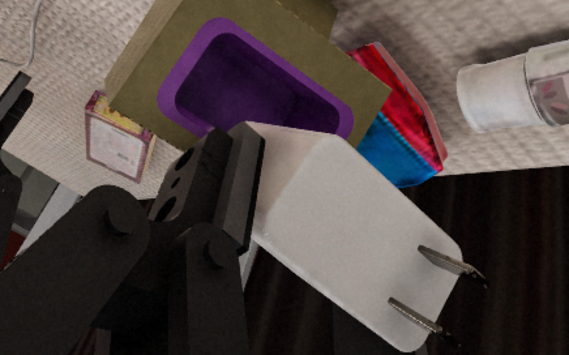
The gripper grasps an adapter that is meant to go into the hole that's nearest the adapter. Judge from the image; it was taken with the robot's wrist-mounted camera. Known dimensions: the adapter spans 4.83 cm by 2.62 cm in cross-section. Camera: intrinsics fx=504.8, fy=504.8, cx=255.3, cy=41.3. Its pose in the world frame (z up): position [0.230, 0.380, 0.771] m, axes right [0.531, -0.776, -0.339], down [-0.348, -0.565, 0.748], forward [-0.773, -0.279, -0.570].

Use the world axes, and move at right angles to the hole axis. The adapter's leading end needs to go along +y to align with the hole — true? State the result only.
yes
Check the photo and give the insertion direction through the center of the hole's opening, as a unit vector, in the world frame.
[-0.88, 0.00, -0.48]
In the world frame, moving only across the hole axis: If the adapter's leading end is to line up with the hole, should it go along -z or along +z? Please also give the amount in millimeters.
17 mm -z
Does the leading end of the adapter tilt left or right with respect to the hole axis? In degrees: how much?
4.9° left
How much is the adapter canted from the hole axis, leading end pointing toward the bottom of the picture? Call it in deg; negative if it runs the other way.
8.0
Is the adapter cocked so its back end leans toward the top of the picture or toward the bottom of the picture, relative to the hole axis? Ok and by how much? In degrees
8.0° up
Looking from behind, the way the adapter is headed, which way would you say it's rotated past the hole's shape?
Clockwise.
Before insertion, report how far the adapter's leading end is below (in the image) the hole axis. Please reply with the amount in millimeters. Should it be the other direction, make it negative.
26
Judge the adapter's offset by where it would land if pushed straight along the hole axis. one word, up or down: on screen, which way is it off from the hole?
down
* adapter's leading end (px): (275, 198)
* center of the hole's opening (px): (261, 110)
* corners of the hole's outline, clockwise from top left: (222, 25), (346, 114), (298, 190), (166, 105)
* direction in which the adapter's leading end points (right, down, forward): [-0.38, 0.09, 0.92]
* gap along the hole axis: 6 mm
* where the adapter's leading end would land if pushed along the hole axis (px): (269, 192)
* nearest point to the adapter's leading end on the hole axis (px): (267, 114)
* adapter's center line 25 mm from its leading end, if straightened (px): (308, 233)
